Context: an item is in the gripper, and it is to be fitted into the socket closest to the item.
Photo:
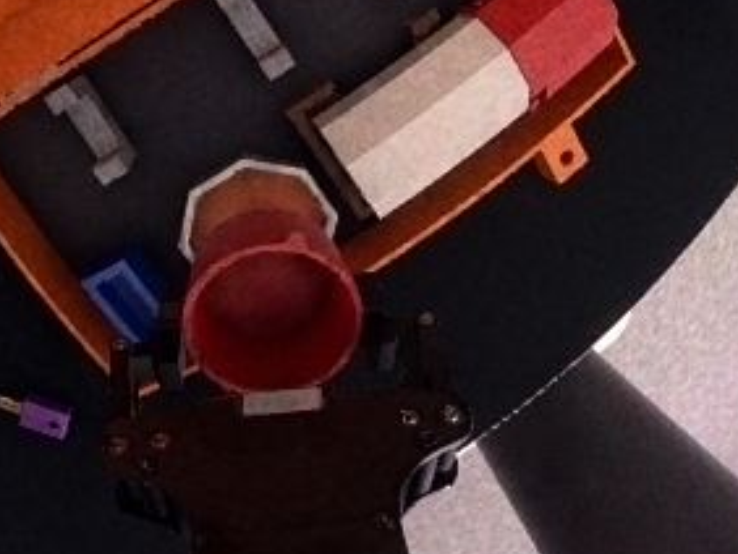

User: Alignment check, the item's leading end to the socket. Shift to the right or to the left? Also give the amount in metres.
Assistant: Left, 0.001 m
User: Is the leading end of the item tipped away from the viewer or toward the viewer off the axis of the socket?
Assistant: Away
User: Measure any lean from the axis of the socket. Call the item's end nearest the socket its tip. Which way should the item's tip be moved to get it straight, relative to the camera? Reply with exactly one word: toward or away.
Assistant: toward
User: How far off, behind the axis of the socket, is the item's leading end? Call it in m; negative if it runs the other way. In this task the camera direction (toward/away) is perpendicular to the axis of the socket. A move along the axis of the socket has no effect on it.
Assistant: 0.001
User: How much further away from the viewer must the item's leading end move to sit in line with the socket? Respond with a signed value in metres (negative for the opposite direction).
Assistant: -0.001
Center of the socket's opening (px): (258, 233)
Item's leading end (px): (266, 277)
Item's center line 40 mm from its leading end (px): (272, 322)
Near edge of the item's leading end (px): (256, 208)
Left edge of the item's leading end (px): (192, 286)
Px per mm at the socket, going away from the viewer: 2.0
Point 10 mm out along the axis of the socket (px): (259, 242)
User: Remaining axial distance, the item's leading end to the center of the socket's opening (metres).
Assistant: Hard to tell at this size: roughly 0.030 to 0.058 m. A closer look would settle it.
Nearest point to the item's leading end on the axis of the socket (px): (265, 276)
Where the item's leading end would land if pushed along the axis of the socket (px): (260, 234)
